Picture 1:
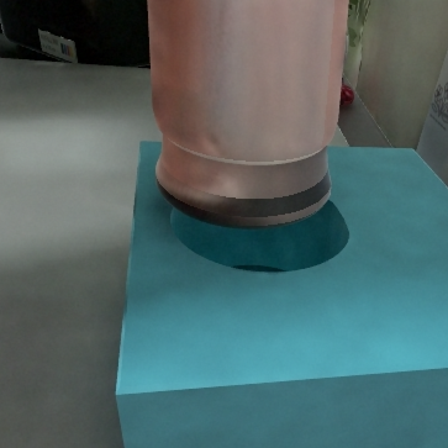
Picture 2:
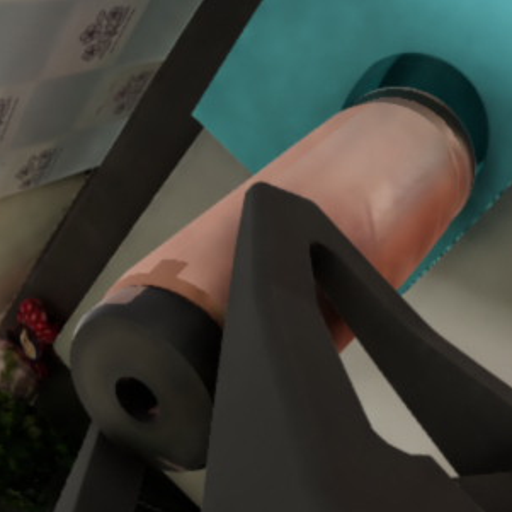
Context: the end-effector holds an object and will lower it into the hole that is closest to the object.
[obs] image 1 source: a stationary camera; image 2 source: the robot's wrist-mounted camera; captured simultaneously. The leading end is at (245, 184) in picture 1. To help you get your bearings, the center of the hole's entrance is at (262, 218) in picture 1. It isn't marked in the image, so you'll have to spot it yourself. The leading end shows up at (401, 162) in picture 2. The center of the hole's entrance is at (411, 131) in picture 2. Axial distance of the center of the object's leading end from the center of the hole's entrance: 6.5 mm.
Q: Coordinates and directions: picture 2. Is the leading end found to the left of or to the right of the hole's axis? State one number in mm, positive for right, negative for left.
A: -1

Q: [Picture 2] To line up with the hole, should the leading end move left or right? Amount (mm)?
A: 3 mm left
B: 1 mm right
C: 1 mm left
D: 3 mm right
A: B

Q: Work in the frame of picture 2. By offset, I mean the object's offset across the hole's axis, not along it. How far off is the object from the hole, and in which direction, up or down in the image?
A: 8 mm down

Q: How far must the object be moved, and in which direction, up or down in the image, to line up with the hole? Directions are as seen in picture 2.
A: 8 mm up

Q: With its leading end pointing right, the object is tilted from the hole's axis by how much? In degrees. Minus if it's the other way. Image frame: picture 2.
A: -1

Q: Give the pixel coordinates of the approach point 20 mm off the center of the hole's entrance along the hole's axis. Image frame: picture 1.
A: (266, 147)

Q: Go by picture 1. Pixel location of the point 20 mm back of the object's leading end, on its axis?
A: (247, 110)

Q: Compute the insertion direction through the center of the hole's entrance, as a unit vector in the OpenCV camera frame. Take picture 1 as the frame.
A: [-0.11, 0.79, 0.61]

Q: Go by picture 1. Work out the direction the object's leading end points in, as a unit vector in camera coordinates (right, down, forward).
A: [-0.10, 0.78, 0.62]

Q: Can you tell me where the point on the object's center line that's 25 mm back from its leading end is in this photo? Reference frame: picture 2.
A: (371, 190)

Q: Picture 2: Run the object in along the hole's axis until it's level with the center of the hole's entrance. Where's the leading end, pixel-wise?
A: (408, 156)

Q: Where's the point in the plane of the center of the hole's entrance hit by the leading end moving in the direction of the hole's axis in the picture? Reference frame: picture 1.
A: (244, 206)

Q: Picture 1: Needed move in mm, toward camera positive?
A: 6 mm

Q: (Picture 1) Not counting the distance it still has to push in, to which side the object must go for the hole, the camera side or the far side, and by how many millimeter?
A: To the camera side, 6 mm.
